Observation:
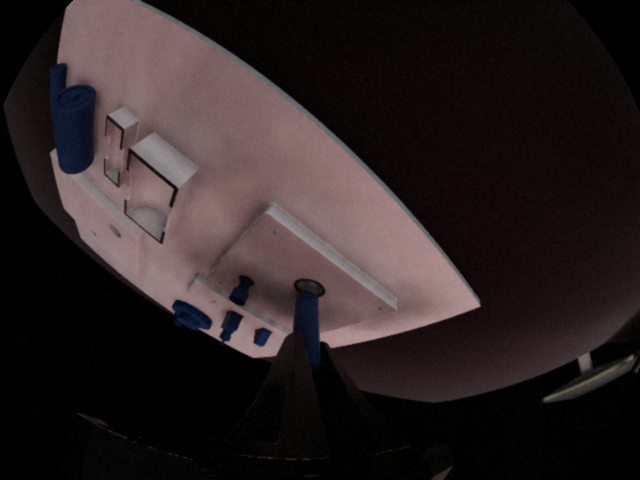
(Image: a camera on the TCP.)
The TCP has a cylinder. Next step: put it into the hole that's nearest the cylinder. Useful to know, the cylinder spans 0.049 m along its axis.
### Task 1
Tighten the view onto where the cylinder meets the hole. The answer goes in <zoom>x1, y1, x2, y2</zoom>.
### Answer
<zoom>250, 270, 360, 380</zoom>
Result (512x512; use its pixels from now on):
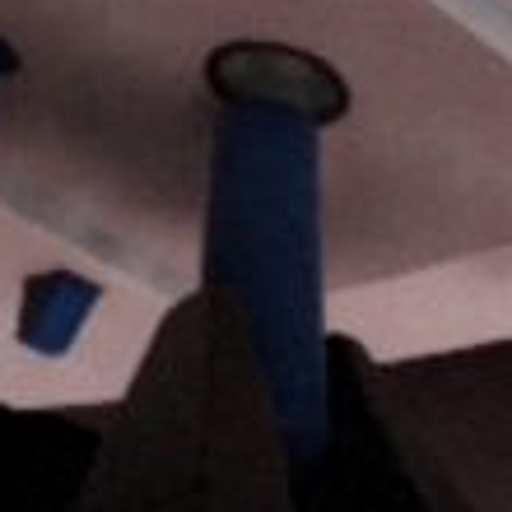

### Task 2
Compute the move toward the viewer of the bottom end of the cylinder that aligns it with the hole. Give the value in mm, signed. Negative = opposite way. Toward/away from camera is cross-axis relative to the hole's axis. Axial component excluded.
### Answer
4.4

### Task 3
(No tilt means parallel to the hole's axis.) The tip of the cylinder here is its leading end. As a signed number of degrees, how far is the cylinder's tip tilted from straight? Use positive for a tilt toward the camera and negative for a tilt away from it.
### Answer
-9.5°

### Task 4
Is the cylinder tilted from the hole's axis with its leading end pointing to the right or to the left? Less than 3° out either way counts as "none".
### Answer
Left

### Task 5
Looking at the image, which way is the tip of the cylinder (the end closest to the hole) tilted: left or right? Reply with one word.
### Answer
left

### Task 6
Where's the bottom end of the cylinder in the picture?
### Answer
[263, 131]

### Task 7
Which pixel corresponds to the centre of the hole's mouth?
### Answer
[276, 85]

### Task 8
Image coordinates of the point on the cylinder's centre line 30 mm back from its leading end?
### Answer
[261, 313]

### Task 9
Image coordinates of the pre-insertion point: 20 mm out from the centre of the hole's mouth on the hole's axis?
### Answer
[240, 205]

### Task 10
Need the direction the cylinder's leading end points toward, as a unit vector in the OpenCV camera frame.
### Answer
[-0.03, -0.62, 0.79]

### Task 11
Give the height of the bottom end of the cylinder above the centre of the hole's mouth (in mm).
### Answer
5.4 mm

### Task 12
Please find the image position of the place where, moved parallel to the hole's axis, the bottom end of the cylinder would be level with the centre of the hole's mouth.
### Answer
[272, 101]

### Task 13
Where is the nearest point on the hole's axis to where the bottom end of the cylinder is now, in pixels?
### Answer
[267, 116]
